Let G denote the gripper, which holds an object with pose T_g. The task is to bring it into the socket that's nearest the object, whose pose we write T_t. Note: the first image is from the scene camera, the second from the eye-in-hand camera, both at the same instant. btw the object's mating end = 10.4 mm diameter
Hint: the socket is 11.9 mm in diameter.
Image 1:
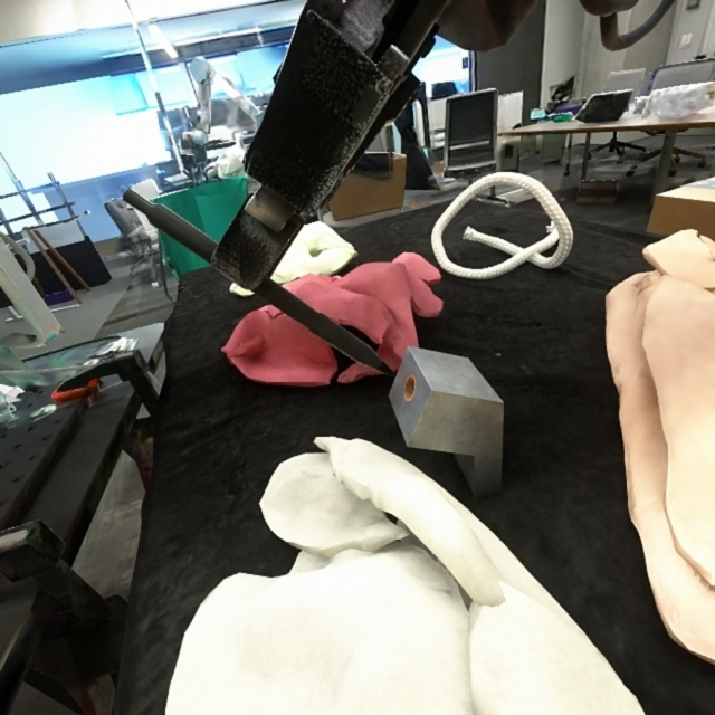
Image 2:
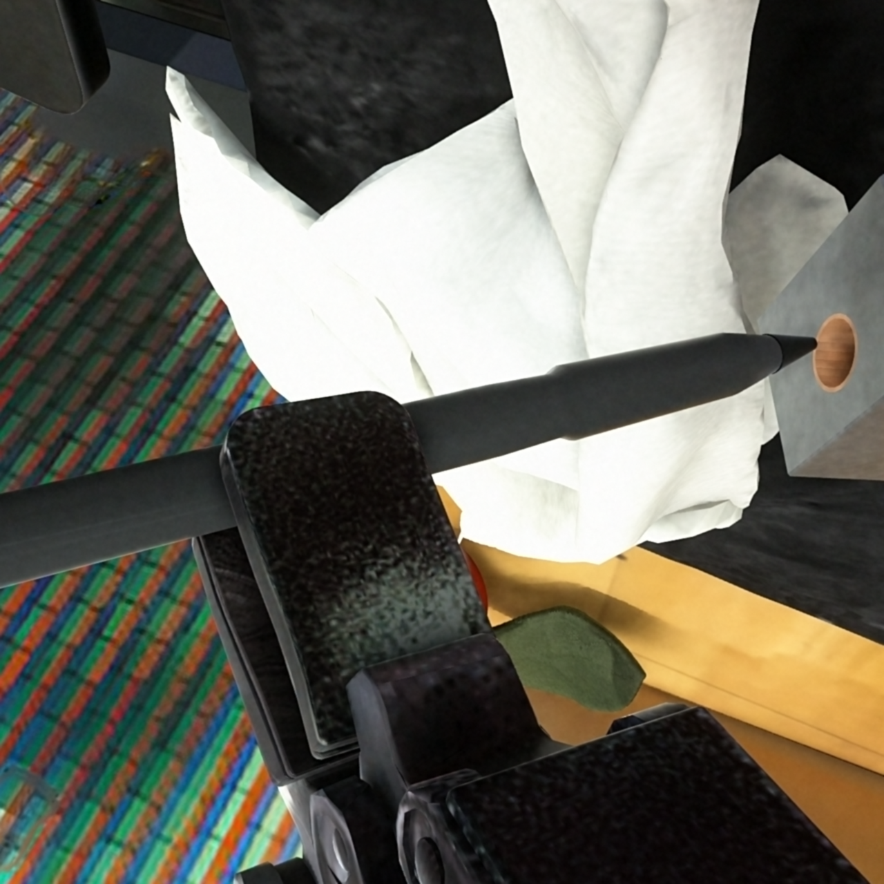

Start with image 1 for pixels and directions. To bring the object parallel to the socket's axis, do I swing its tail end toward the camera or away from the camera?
away
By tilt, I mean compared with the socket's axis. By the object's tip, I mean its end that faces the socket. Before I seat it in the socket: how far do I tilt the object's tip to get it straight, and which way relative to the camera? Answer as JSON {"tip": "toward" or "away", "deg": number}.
{"tip": "toward", "deg": 4}
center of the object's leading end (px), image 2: [812, 343]
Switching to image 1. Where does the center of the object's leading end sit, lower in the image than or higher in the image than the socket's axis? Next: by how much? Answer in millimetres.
5 mm higher
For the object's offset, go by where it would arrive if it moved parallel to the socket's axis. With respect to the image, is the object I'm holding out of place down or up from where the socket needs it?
up
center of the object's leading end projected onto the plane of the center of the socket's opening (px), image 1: [408, 377]
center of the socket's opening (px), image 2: [834, 352]
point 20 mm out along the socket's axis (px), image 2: [725, 345]
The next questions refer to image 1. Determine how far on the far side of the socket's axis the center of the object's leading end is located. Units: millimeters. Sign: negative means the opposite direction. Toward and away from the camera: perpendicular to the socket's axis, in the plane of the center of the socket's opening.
4
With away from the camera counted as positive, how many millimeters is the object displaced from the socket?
4 mm
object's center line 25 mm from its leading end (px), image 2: [695, 371]
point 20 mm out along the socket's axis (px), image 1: [373, 381]
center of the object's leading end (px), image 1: [393, 374]
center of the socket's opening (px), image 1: [409, 387]
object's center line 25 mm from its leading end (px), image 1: [355, 348]
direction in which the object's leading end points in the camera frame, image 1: [0.80, 0.53, 0.28]
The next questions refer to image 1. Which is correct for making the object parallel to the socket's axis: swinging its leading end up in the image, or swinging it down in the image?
up
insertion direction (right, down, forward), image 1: [0.95, 0.18, 0.26]
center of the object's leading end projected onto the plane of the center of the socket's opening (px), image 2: [858, 346]
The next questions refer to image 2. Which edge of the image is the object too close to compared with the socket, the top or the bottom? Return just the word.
top
